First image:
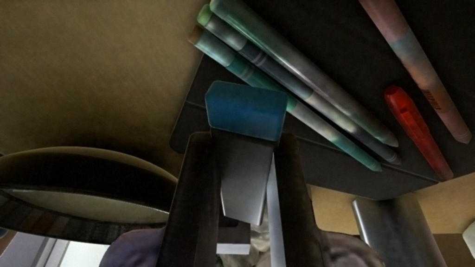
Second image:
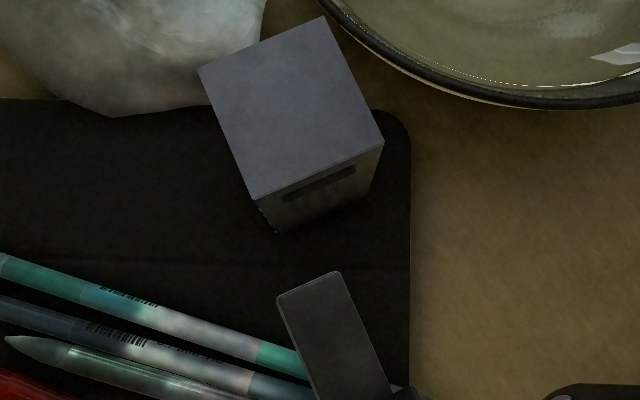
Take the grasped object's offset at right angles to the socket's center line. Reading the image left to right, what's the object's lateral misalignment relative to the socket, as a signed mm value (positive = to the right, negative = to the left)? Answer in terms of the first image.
+14 mm
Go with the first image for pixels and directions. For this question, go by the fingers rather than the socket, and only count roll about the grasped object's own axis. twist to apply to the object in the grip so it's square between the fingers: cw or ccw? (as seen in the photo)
ccw
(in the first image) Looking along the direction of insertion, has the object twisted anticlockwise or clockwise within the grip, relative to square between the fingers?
clockwise
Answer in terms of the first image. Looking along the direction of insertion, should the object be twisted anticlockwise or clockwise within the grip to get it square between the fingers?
anticlockwise
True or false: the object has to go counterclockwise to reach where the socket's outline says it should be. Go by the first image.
True.
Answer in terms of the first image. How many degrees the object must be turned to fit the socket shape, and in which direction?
15° counterclockwise
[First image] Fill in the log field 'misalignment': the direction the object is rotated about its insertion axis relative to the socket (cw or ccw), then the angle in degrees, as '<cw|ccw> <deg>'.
cw 15
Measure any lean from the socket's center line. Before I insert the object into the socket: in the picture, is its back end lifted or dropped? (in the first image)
Lifted
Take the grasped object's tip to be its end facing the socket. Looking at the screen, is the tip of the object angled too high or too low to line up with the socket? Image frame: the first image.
Too low
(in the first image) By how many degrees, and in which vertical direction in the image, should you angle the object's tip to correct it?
5° up
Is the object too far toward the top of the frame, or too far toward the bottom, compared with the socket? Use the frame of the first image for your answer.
Too far toward the bottom
